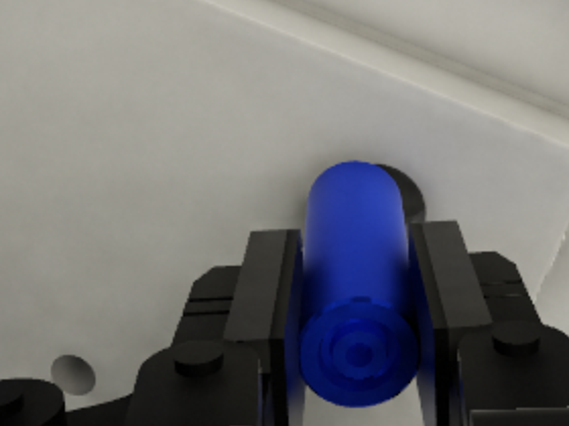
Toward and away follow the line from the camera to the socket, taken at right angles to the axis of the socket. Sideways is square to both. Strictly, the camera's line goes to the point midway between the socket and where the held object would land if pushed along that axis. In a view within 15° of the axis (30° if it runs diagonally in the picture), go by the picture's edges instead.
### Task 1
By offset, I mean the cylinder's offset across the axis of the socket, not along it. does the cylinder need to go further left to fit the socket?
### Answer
no

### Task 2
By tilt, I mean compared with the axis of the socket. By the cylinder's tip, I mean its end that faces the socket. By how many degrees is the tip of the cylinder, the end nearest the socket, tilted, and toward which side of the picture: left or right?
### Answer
11.6° to the left

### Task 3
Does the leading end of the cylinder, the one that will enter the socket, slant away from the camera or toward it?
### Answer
away

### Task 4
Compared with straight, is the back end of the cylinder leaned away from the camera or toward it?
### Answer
Toward the camera

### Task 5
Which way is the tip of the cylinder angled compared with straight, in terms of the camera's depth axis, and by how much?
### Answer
Away from the camera, 8.2°
